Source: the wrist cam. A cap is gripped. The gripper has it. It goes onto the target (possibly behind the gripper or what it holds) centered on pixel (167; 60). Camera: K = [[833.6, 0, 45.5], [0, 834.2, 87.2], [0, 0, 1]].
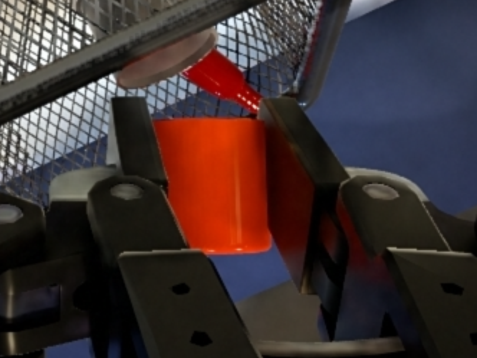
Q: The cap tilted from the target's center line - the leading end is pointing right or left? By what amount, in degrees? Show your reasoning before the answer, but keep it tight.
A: Leading end at (198,123)
20 mm back along its center line: (201,223)
If it were straight, that would be at (244,212)
The difference has a component of 43.4 px left
At about 5.1 px/mm, that's 43.4 / 5.1 = 8.5 mm
Its tail end leans asin(8.5 / 20) = 25° that way, so its leading end points right
Answer: 25 deg right
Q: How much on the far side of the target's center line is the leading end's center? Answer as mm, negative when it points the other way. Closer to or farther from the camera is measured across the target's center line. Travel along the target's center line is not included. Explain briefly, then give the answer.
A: Leading end at (198,123), target at (167,60)
Gap along the axis ≈ 15.2 mm
Pushed straight on, it lands at (166,60)
Its miss has a component of 0.5 px toward the camera
Scale that way ≈ 1.59 px/mm
Offset = 0.5 / 1.59 = 0.3 mm
Answer: -0.3
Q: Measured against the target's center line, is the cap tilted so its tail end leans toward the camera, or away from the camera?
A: Away
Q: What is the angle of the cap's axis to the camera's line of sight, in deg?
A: 85
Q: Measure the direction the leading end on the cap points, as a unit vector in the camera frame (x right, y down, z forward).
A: [0.00, -0.99, 0.13]
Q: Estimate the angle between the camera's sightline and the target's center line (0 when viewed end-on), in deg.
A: 71
